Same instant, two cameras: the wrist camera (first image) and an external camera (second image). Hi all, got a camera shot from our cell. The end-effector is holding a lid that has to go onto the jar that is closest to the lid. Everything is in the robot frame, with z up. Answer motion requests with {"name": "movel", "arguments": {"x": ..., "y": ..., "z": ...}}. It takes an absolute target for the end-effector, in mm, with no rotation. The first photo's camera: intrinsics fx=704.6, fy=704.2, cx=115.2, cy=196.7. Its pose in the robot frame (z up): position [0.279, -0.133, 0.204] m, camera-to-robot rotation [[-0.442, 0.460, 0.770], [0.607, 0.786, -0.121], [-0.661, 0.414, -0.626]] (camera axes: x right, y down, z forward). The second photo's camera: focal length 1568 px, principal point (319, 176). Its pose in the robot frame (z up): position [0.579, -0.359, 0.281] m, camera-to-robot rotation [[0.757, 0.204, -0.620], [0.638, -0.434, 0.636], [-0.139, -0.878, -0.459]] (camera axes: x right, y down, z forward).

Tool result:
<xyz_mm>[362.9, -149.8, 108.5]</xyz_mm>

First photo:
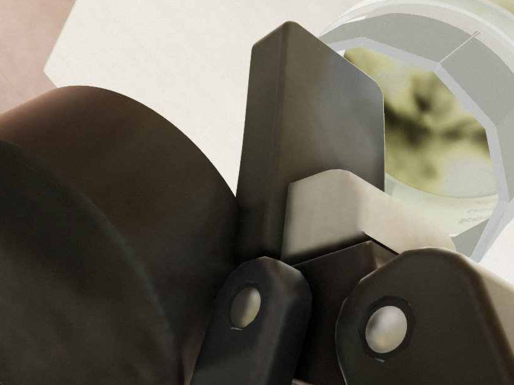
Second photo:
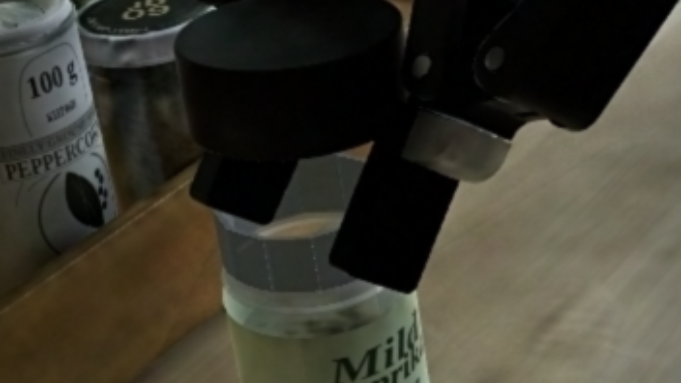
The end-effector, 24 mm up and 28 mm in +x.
{"name": "movel", "arguments": {"x": 390.9, "y": -149.8, "z": 132.5}}
